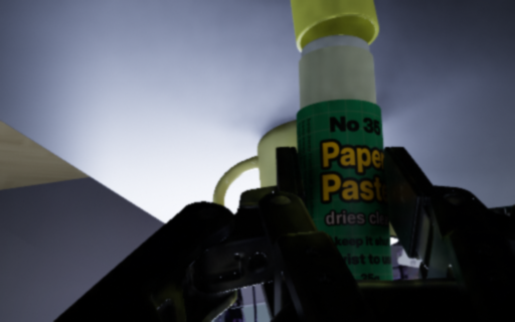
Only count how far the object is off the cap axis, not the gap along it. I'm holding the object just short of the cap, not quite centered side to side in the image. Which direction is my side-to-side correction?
Rightward.
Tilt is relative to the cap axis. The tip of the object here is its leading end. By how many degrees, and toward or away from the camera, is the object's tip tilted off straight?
3.4 degrees, toward the camera.
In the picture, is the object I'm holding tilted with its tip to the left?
No
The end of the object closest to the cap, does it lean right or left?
It leans right.
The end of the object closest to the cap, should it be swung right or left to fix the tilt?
It should be swung left.
